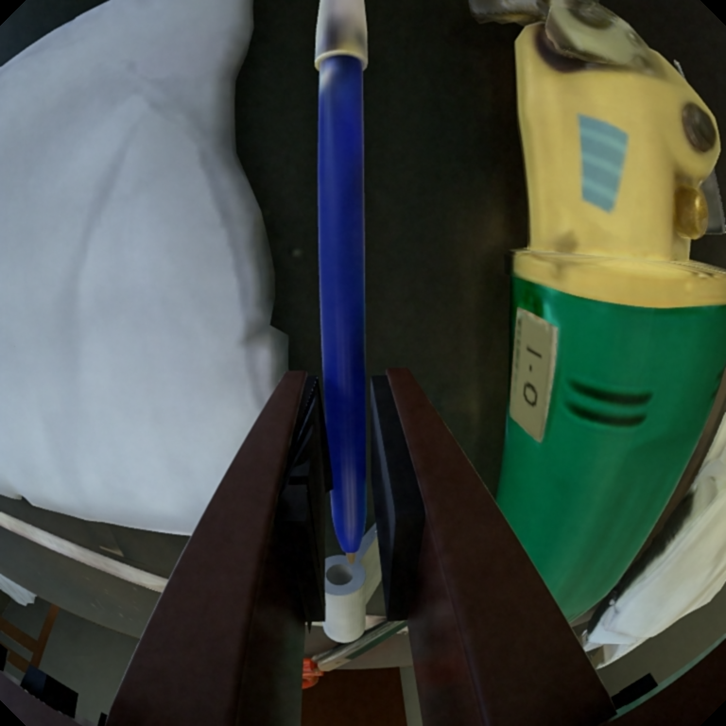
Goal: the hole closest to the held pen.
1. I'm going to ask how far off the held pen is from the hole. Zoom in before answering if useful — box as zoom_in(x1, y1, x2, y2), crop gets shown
zoom_in(250, 480, 440, 670)
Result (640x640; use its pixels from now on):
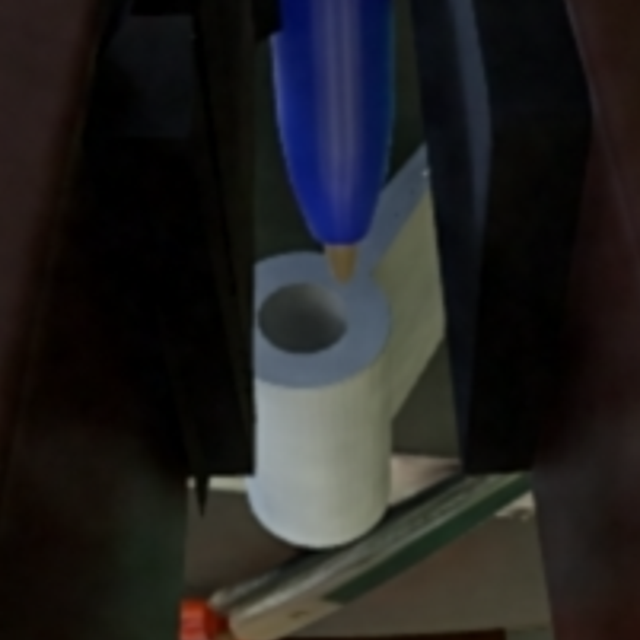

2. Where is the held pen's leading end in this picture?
(343, 286)

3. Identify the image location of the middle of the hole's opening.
(303, 317)

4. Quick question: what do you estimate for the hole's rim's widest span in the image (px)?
92

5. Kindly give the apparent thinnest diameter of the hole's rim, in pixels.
71

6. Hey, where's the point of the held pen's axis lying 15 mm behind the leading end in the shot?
(337, 162)

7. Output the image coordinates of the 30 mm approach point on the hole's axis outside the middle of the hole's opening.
(286, 113)

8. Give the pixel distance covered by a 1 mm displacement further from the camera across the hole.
8.1

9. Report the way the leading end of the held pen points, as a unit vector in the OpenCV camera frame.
[0.01, 0.96, 0.30]

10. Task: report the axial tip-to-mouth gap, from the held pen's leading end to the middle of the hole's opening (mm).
17.4

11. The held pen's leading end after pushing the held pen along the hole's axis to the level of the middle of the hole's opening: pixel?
(347, 388)

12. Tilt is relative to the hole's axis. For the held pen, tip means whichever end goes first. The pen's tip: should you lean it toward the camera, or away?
away

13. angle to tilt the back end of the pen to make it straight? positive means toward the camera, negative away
+3°

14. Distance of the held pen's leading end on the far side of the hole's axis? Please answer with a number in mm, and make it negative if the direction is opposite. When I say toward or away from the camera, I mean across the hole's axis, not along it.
-8.7

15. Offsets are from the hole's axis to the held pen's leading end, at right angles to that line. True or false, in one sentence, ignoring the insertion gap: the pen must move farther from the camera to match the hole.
True, it must move farther from the camera.
